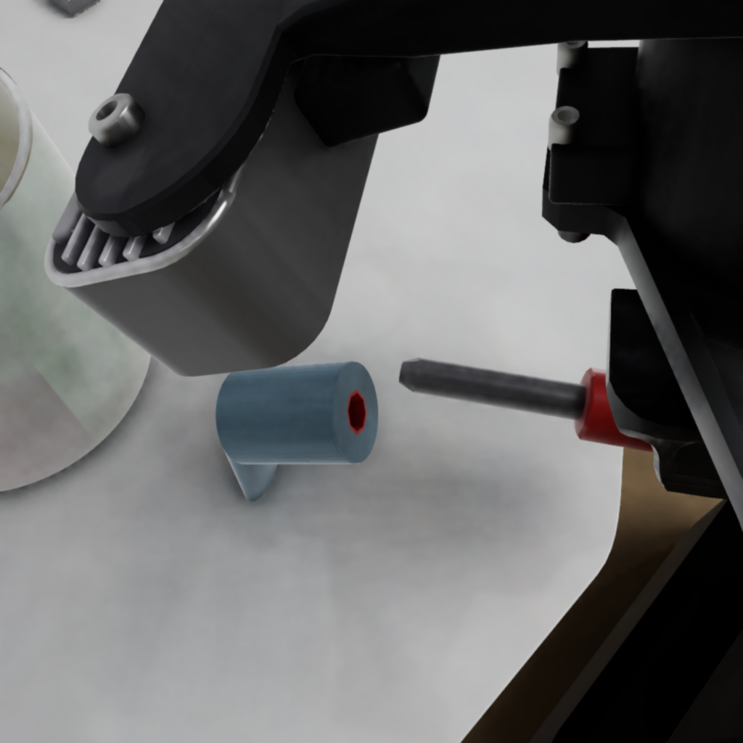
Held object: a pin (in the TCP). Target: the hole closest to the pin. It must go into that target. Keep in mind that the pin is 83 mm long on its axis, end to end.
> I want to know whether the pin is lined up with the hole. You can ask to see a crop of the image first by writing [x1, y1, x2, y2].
[260, 220, 530, 490]
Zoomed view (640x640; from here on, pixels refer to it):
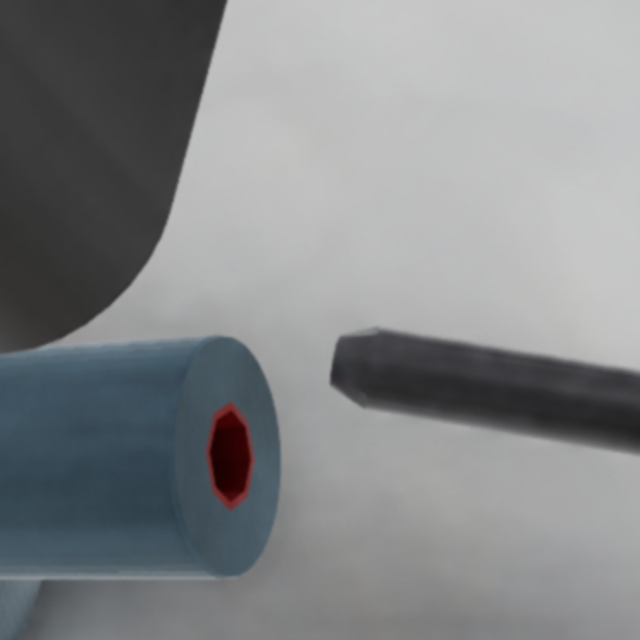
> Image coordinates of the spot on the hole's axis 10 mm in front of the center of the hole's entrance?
[319, 453]
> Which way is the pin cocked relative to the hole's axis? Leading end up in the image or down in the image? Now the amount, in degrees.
Up, 12°
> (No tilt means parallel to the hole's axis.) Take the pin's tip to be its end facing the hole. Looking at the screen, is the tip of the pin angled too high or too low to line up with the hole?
Too high
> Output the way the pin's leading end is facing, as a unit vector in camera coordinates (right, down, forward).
[-0.98, -0.17, 0.08]
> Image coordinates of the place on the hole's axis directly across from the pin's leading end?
[332, 452]
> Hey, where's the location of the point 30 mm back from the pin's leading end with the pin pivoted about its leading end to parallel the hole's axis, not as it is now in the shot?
[626, 344]
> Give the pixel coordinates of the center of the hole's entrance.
[230, 456]
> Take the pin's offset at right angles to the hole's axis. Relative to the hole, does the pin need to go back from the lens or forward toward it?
Forward toward the lens, 1.3 mm.
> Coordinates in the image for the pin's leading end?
[333, 360]
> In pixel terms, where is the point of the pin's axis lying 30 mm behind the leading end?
[629, 410]
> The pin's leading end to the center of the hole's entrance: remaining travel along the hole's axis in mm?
11.4 mm
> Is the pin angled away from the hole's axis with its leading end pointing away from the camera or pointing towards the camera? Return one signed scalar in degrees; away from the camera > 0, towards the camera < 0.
-21
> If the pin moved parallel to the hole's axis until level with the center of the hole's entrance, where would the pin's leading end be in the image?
[232, 366]
